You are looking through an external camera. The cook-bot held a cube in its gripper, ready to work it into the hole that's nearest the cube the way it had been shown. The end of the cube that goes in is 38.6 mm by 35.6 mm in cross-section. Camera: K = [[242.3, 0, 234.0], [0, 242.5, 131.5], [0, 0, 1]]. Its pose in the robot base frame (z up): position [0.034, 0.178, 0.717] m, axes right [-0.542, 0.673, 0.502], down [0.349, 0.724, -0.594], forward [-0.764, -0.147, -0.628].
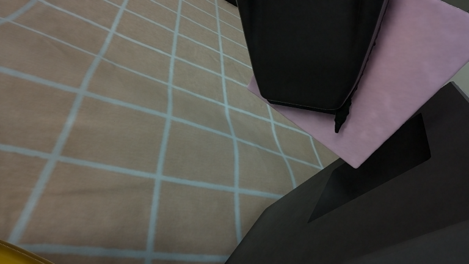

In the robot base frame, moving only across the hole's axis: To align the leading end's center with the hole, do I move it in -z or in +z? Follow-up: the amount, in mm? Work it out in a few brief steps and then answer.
Move down in the image ≈ 23.5 mm, along [0.28, 0.00, -0.96]
Move away from the camera ≈ 8.6 mm, along [-0.96, 0.00, -0.28]
z: 23.5 × -0.96 + 8.6 × -0.28 = -25.0 mm
=> 25.0 mm -z

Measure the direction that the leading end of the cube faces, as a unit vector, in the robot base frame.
[0.03, 0.98, 0.18]

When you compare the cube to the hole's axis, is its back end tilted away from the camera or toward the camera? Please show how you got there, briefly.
Leading end at [415, 96]
10 mm back along its center line: [382, 76]
If it were straight, that would be at [387, 71]
The difference has a component of 0.5 px away from the camera
At about 0.68 px/mm, that's 0.5 / 0.68 = 0.7 mm
Its back end leans asin(0.7 / 10) = 4° that way, so its leading end points toward the camera
=> Away

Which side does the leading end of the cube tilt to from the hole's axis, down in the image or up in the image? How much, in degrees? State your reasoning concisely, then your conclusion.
Leading end at [415, 96]
10 mm back along its center line: [382, 76]
If it were straight, that would be at [387, 71]
The difference has a component of 6.7 px down in the image
At about 4.16 px/mm, that's 6.7 / 4.16 = 1.6 mm
Its back end leans asin(1.6 / 10) = 9° that way, so its leading end points up in the image
=> 9° up

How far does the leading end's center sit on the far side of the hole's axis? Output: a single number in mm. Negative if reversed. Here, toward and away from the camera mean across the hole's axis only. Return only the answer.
-8.6

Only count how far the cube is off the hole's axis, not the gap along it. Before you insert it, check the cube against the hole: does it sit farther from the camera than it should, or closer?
Closer

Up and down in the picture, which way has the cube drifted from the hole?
Up

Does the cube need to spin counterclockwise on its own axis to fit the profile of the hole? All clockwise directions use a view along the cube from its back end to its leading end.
Yes

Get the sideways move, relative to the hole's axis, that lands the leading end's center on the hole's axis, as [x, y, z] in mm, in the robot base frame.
[-1.7, 0.0, -24.9]

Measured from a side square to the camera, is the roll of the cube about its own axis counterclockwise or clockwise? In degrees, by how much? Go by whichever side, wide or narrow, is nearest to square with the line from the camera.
10° clockwise

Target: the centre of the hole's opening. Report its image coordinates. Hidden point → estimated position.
[365, 166]

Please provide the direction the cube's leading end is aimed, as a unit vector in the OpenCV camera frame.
[0.73, 0.62, -0.28]

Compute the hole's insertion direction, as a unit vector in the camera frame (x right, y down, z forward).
[0.67, 0.72, -0.15]

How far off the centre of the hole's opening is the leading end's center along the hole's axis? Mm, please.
9.5 mm

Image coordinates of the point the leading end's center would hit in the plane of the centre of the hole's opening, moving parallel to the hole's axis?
[443, 122]
